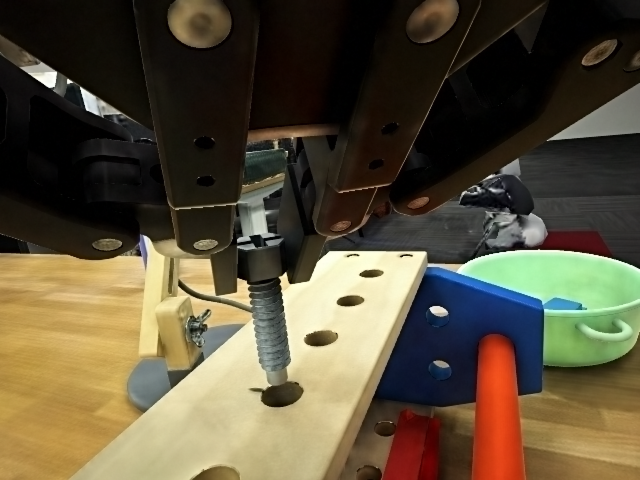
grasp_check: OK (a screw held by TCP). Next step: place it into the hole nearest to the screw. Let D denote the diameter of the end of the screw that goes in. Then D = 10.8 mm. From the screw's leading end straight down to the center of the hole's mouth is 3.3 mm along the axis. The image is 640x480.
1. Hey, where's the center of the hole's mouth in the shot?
(281, 393)

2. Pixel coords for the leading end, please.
(277, 380)

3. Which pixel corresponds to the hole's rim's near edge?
(284, 406)

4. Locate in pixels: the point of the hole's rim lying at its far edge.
(280, 382)

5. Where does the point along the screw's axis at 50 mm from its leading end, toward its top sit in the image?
(258, 244)

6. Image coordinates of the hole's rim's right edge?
(302, 389)

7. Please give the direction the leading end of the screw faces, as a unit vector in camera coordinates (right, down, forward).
[0.10, 0.96, 0.27]

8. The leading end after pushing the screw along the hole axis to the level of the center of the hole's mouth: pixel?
(279, 388)

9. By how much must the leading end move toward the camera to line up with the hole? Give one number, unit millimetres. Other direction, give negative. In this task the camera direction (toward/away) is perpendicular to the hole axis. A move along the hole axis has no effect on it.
3.5

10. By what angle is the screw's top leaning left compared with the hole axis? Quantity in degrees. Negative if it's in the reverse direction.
-1
